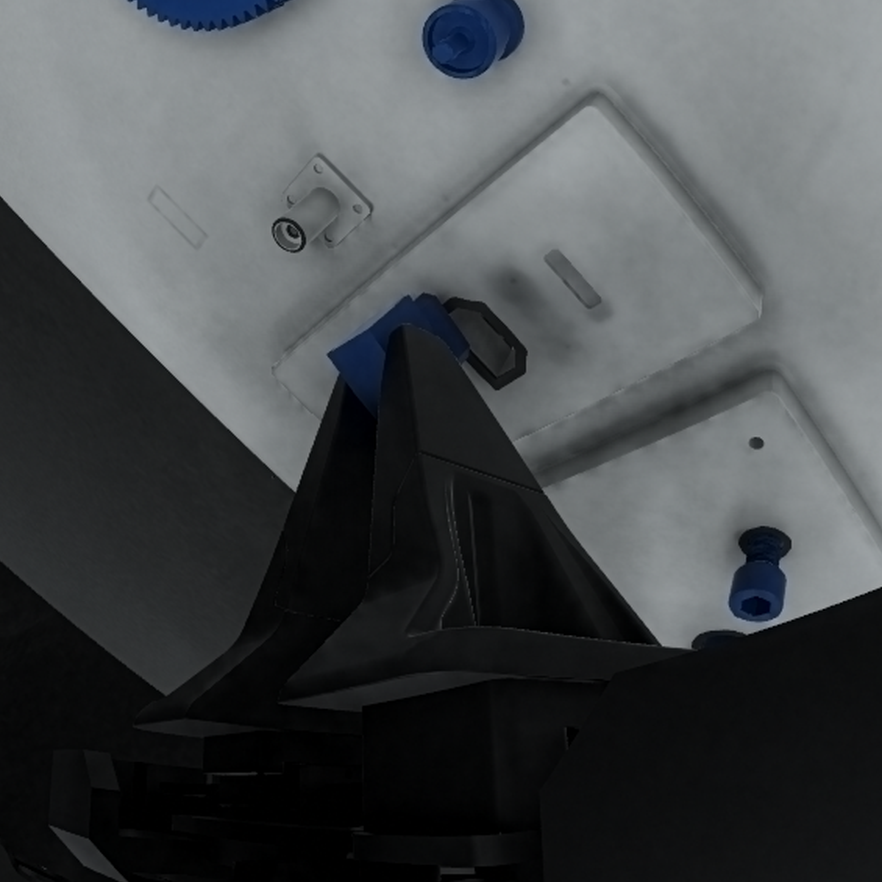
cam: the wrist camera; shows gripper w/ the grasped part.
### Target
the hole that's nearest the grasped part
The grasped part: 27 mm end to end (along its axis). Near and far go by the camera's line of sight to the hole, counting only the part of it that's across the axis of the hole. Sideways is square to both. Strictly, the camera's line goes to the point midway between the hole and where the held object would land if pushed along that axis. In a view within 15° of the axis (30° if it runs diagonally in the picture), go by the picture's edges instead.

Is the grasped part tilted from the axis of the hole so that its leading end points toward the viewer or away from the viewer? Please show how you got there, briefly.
Leading end at [439, 328]
20 mm back along its center line: [396, 372]
If it were straight, that would be at [399, 386]
The difference has a component of 9.5 px toward the viewer
At about 3.51 px/mm, that's 9.5 / 3.51 = 2.7 mm
Its back end leans asin(2.7 / 20) = 8° that way, so its leading end points away from the viewer
So: away
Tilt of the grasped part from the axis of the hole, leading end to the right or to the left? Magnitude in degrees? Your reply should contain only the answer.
6° right
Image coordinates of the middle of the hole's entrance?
[482, 341]
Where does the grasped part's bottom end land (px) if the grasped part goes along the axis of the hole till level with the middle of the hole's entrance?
[448, 316]
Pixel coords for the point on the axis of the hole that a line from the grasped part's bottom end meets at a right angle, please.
[474, 353]
